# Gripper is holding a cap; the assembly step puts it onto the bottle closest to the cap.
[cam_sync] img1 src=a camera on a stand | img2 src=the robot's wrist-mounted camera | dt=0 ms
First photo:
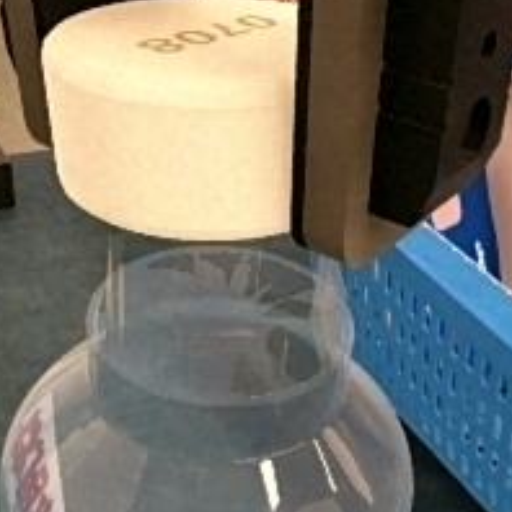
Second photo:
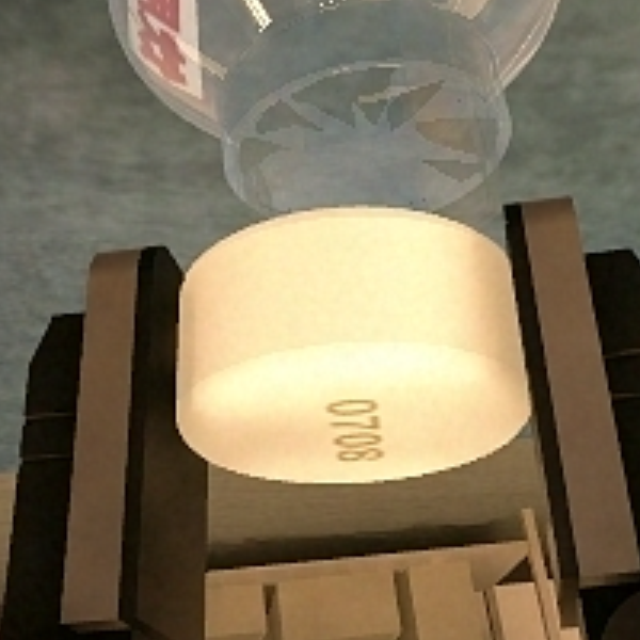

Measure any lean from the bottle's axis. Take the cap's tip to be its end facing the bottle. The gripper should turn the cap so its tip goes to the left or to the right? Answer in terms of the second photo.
So the tip goes to the left.
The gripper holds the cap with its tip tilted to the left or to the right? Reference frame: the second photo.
The tip is tilted to the right.
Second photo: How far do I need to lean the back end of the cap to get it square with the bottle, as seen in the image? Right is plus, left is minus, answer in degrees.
5.0°
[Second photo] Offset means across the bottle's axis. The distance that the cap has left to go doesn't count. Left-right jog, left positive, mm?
-5 mm
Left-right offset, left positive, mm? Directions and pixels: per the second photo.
5 mm
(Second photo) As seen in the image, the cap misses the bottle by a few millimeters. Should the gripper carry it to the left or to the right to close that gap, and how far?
To the right, 5 mm
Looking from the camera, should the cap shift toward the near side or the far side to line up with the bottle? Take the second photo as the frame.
Far side
